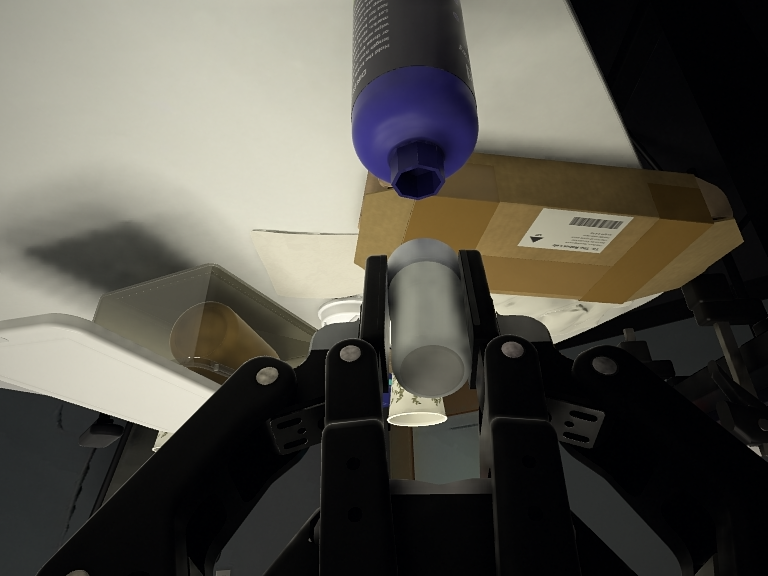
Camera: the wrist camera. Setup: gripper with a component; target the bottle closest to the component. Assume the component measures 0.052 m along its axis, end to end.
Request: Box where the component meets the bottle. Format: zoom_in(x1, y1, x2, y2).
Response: zoom_in(230, 50, 640, 460)
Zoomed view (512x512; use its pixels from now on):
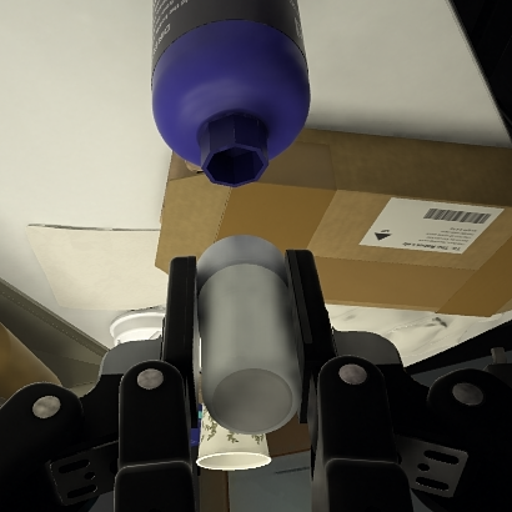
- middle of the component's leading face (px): [241, 277]
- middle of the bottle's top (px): [235, 166]
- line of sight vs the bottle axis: 50 degrees
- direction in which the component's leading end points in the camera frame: [0.03, -0.48, 0.88]
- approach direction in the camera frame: [-0.02, -0.88, 0.47]
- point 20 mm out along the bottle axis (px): [238, 222]
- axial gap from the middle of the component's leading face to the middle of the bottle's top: 38.0 mm
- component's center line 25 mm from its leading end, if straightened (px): [247, 367]
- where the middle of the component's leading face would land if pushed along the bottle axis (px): [233, 165]
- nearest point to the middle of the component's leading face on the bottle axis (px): [242, 279]
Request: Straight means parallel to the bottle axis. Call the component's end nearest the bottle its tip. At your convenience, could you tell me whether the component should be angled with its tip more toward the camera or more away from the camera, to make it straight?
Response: Toward
